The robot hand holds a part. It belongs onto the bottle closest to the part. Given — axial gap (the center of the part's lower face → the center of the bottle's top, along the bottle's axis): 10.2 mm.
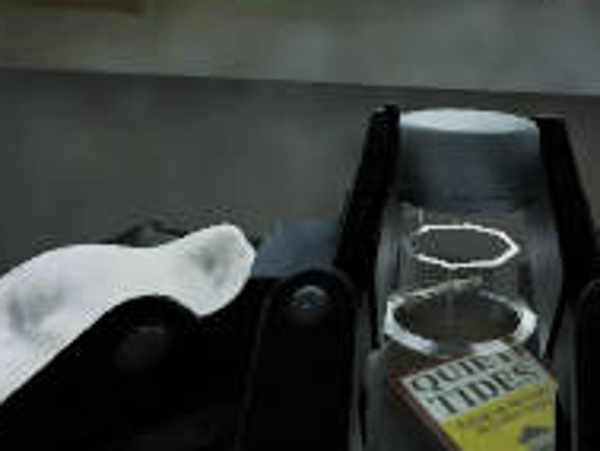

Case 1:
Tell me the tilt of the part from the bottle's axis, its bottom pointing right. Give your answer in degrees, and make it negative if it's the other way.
0

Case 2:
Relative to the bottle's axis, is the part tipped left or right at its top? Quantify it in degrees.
0°

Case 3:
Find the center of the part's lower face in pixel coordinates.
(465, 191)

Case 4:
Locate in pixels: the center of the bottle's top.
(459, 243)

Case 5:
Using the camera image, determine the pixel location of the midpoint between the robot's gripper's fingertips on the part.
(465, 146)

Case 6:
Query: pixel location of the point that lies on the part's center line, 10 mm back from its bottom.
(467, 140)

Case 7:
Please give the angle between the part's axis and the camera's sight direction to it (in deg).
74°

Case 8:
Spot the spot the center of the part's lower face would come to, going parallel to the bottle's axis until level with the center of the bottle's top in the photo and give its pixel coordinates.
(462, 244)

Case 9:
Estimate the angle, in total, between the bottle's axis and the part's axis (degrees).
1°
